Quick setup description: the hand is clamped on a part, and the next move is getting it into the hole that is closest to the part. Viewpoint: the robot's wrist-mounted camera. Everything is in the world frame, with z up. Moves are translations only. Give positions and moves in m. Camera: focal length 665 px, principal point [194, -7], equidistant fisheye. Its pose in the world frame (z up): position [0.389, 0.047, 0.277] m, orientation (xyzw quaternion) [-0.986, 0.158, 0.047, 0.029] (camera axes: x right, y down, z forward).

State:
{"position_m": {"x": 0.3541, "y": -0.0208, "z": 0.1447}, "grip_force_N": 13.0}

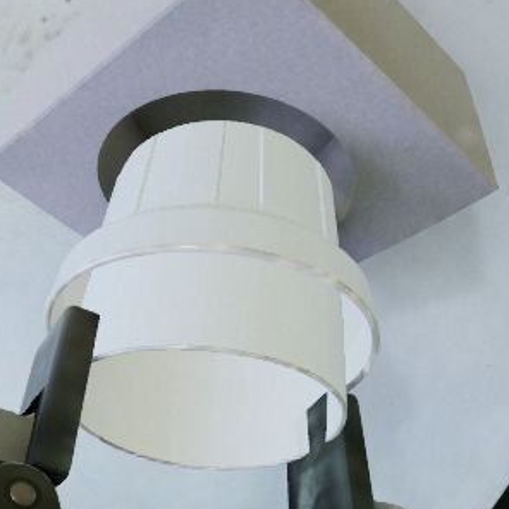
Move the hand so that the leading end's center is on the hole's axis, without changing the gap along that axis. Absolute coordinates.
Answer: {"x": 0.3525, "y": -0.0233, "z": 0.1427}

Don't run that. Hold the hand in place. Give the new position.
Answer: {"x": 0.3541, "y": -0.0208, "z": 0.1447}

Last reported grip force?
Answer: 13.0 N
